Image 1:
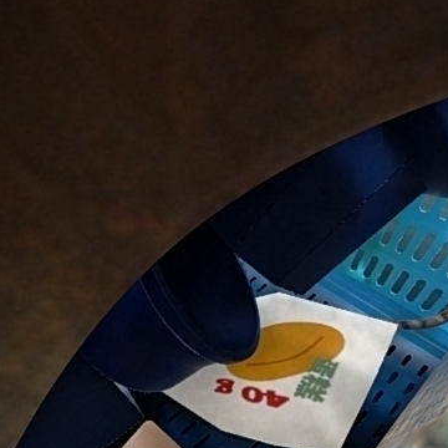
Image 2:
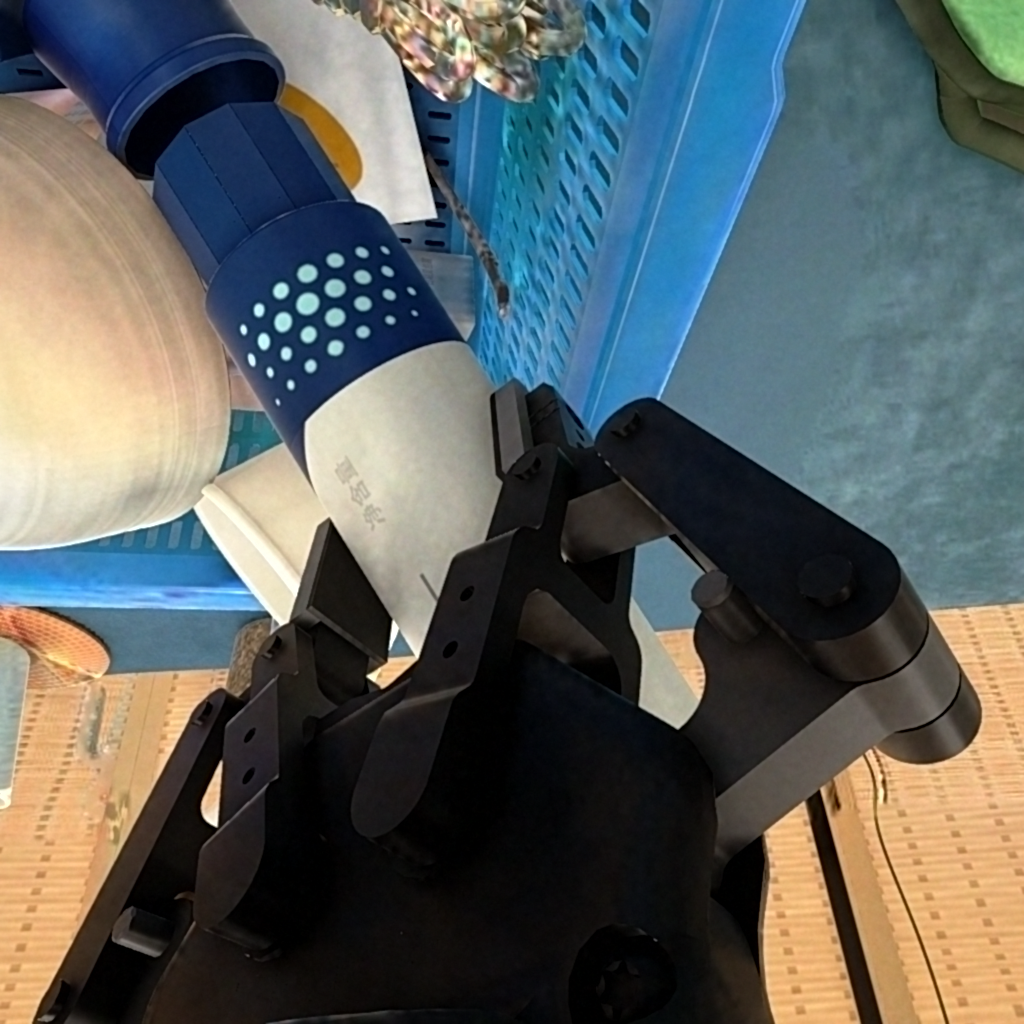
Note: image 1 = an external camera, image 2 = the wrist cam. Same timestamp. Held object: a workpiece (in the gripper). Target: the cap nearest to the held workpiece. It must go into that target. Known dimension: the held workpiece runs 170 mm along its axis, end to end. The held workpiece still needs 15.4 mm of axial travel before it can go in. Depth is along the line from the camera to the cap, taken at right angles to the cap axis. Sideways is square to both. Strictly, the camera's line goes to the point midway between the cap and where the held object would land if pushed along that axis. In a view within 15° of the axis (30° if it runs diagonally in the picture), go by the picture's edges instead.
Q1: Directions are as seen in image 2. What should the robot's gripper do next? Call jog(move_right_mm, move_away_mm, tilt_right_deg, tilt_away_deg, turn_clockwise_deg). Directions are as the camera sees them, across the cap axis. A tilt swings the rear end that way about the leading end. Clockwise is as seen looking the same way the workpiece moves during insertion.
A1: jog(0.6, 6.2, 2, 17, 0)
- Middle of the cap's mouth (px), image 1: (215, 277)
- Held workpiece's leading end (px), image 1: (251, 225)
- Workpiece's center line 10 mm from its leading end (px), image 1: (281, 189)
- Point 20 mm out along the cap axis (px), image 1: (280, 240)
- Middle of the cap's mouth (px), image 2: (204, 121)
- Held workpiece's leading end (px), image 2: (236, 171)
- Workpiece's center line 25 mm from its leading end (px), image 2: (288, 254)
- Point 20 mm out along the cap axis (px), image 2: (255, 194)
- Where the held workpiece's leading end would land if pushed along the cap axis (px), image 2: (195, 113)
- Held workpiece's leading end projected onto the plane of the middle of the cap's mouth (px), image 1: (202, 256)
